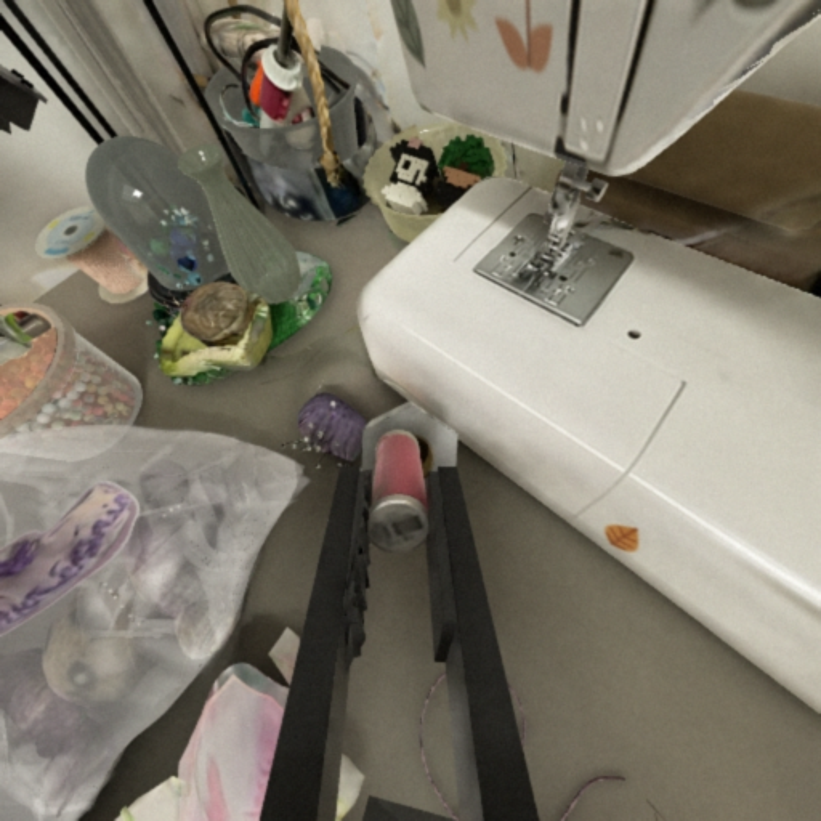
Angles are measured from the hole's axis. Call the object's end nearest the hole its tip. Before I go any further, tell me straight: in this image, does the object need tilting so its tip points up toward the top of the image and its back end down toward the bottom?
No
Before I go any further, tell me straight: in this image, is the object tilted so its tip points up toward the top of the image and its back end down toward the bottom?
Yes
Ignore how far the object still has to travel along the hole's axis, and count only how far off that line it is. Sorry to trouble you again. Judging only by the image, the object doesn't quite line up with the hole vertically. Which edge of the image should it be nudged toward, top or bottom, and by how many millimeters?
Bottom, 5.5 mm
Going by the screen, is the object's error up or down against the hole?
The error is up on the screen.
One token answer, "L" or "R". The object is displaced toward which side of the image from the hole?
L
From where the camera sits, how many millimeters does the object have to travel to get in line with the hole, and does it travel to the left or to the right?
5.9 mm, to the right
